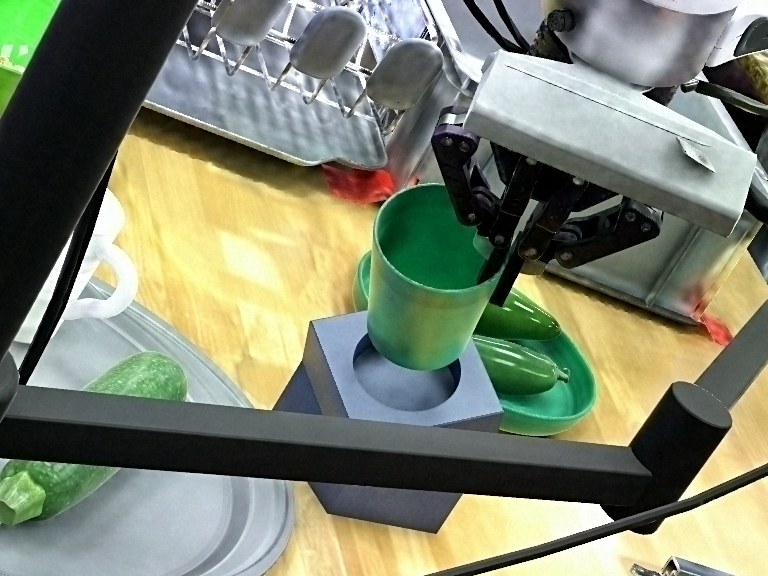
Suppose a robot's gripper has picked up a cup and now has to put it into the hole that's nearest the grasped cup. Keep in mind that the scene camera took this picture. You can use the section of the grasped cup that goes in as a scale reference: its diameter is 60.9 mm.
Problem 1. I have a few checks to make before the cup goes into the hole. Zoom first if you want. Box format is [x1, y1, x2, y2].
[250, 230, 530, 510]
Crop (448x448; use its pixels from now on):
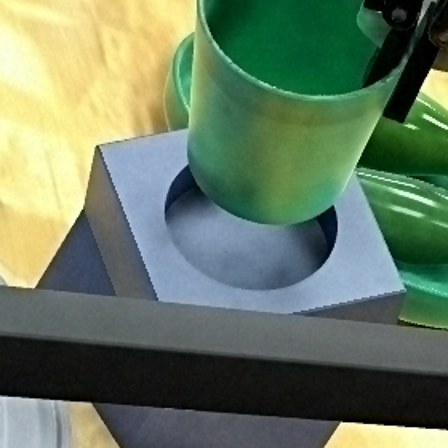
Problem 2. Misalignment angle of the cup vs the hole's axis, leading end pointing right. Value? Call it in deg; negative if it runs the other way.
0
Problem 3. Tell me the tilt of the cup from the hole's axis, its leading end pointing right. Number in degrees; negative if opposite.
0
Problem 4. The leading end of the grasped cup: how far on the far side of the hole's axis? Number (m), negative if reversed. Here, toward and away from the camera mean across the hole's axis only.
0.005
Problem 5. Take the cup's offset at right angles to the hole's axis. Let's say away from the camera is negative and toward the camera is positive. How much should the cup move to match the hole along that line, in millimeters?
+5 mm
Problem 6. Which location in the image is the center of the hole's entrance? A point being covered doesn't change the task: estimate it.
(251, 217)
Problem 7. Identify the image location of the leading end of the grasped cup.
(267, 160)
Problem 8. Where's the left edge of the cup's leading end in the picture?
(188, 139)
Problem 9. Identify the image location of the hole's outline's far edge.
(268, 150)
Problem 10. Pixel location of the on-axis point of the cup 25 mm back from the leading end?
(279, 117)
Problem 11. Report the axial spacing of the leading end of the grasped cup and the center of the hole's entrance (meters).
0.028
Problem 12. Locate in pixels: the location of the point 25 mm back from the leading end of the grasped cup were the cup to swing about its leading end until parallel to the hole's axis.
(278, 118)
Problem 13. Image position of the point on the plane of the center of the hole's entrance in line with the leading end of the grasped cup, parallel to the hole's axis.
(255, 207)
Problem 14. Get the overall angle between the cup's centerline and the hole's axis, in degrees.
1
